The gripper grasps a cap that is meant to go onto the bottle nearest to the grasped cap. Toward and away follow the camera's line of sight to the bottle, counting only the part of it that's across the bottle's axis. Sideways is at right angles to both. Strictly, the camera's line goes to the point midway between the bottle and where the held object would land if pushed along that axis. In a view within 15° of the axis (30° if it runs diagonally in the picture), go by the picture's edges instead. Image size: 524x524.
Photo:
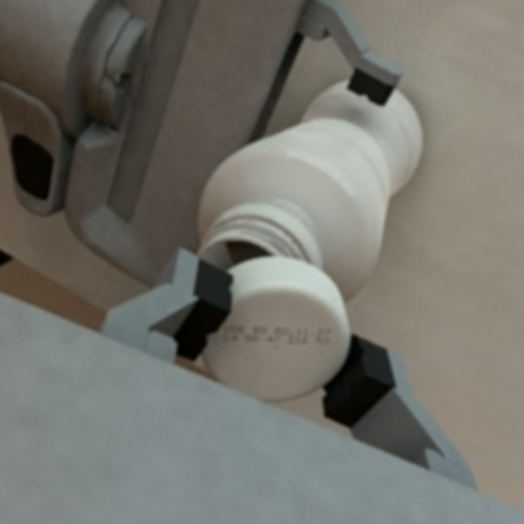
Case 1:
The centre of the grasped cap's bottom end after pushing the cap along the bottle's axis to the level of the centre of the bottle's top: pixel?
[290, 290]
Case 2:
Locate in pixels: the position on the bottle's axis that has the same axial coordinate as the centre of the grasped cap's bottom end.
[221, 313]
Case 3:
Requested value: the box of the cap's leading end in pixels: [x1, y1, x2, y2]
[200, 256, 343, 373]
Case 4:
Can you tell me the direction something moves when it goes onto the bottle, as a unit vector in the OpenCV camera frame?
[0.33, -0.44, 0.83]
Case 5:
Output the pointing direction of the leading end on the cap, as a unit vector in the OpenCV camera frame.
[-0.06, -0.52, 0.86]
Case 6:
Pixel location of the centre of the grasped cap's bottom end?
[272, 318]
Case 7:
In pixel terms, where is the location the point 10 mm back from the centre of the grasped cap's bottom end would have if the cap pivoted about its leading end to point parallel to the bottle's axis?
[259, 338]
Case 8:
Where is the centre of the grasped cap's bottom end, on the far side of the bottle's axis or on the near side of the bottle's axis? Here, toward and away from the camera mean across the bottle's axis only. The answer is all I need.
near side
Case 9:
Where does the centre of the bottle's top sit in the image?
[242, 286]
